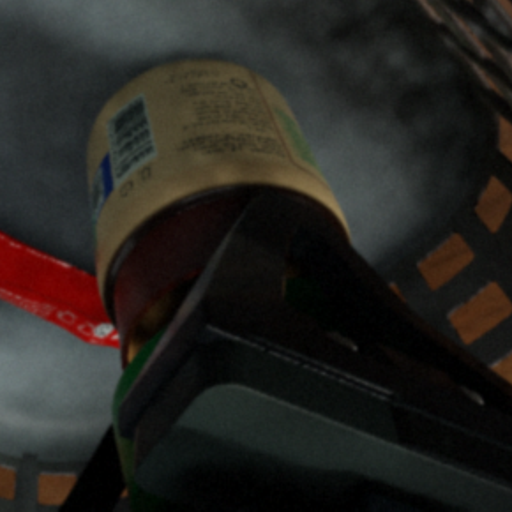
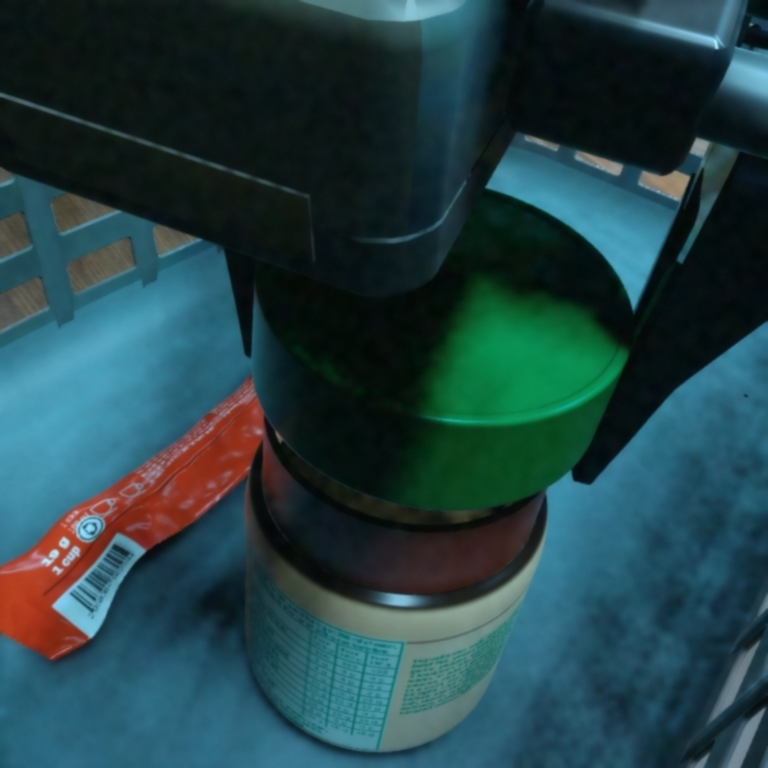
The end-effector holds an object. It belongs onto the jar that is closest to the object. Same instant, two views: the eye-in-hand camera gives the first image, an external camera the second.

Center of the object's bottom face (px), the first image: (260, 386)
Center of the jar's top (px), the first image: (247, 345)
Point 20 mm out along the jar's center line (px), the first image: (268, 419)
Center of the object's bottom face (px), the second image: (427, 366)
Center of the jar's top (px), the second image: (413, 413)
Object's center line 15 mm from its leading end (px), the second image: (441, 306)
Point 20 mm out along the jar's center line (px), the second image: (428, 334)
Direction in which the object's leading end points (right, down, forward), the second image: [-0.12, 0.69, 0.71]
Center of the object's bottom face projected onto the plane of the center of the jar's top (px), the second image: (418, 413)
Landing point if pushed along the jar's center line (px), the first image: (248, 342)
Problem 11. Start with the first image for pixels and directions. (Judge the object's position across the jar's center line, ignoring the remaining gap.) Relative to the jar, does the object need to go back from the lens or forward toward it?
Back from the lens, 1 mm.
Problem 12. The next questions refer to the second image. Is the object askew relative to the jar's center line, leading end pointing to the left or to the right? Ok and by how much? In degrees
1° left
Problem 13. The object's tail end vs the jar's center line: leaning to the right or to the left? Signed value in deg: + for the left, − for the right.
-1
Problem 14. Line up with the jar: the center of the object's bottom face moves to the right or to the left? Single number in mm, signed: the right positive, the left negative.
-1
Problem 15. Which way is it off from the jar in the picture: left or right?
Right
